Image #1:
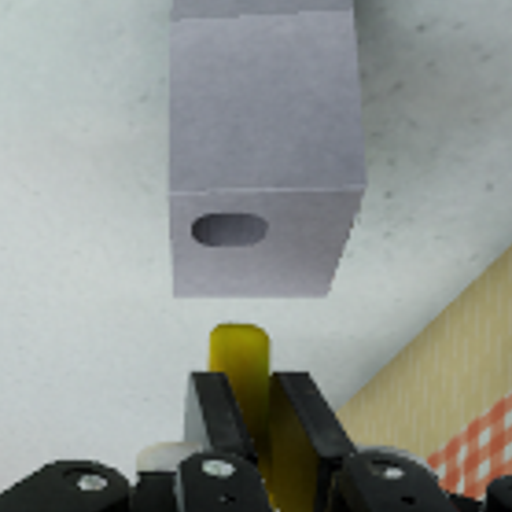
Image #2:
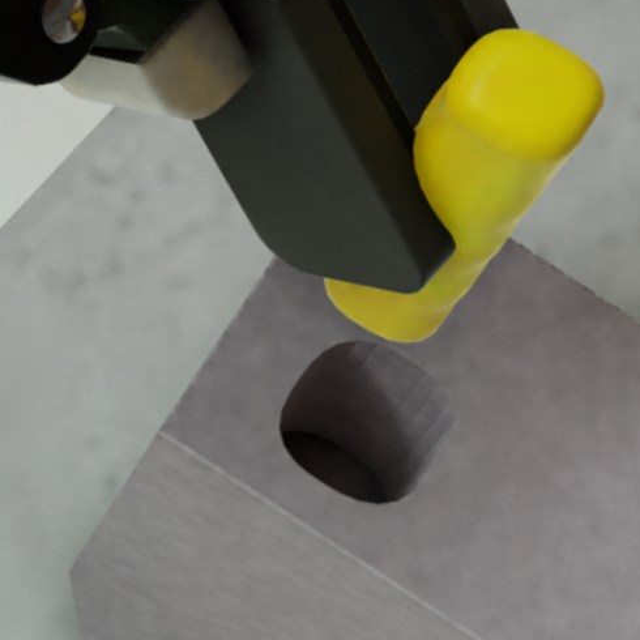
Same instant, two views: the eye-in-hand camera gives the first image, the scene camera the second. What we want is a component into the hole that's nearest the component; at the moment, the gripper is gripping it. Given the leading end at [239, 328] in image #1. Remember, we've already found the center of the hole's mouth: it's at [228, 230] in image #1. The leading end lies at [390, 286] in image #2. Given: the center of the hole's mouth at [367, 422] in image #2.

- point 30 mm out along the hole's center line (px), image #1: [230, 357]
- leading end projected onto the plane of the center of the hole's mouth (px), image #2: [325, 377]
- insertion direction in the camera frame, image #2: [-0.31, 0.38, 0.87]
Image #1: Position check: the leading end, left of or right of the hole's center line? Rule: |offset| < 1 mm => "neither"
right
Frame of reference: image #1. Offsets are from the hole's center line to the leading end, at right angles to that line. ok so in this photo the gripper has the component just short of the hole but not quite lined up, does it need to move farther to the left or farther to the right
farther to the left
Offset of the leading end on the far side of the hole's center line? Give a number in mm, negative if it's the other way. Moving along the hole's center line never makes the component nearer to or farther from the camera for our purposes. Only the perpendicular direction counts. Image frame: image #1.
-6
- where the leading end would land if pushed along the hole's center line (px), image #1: [237, 217]
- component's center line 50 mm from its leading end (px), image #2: [525, 94]
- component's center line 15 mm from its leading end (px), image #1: [239, 398]
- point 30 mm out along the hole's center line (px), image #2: [444, 317]
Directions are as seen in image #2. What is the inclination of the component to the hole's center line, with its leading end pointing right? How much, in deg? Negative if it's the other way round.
0
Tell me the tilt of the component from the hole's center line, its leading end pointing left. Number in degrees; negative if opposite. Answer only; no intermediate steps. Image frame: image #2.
0
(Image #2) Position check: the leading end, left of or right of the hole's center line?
left
